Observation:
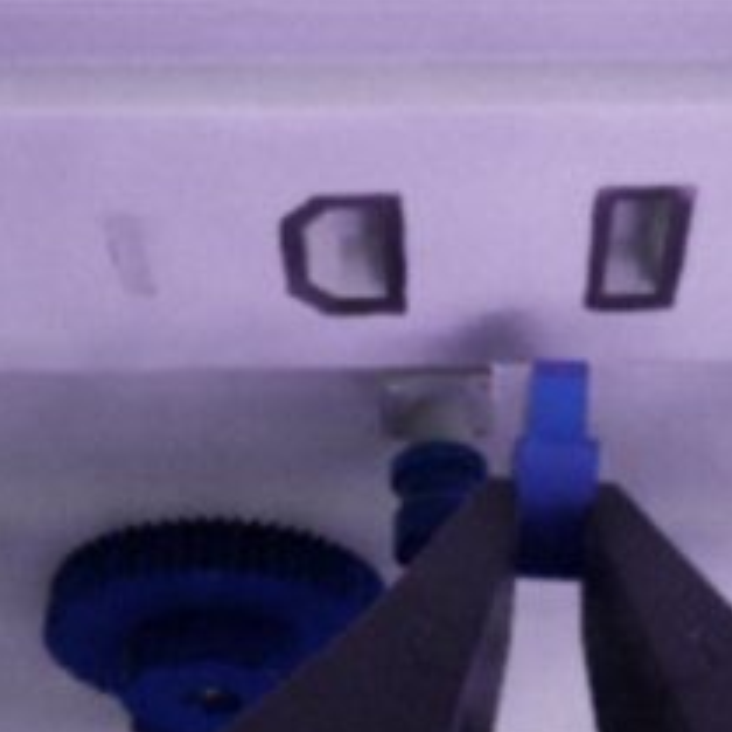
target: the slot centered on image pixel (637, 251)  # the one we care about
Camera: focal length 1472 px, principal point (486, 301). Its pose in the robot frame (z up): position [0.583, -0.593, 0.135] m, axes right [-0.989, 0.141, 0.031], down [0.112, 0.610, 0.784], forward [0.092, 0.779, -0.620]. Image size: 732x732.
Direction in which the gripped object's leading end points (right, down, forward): [0.05, -0.97, 0.22]

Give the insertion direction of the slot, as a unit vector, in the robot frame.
[0.00, 0.00, -1.00]
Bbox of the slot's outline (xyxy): [601, 199, 675, 299]
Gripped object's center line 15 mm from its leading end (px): (550, 490)

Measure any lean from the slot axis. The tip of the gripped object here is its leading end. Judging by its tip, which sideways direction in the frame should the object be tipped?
Left

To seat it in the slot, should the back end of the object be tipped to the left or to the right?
right
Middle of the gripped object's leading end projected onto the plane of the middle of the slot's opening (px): (550, 304)

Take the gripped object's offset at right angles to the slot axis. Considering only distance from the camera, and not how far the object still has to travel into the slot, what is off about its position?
It is too far from the camera

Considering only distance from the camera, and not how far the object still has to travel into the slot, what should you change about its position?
Move it closer to the camera
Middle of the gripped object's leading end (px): (555, 372)

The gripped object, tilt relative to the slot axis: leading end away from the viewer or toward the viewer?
Toward

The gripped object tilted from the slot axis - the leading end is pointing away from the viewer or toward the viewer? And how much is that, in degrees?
25.1° toward
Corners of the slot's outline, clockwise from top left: (614, 200), (675, 199), (658, 299), (601, 299)

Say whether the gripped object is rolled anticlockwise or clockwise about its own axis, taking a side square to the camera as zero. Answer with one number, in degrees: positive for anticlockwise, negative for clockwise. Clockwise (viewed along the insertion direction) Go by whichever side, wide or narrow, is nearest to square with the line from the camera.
-4.8

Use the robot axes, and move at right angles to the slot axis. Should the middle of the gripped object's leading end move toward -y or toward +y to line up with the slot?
-y
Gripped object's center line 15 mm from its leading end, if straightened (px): (562, 473)

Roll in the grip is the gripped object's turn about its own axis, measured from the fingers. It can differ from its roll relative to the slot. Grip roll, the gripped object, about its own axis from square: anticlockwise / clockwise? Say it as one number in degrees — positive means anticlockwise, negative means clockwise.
-2.6

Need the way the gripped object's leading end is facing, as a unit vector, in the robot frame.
[-0.14, -0.42, -0.90]

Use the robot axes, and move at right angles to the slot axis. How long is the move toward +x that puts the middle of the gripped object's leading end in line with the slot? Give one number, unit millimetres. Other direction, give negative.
-12.1

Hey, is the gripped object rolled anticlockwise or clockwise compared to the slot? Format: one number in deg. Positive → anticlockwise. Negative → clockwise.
-1.7
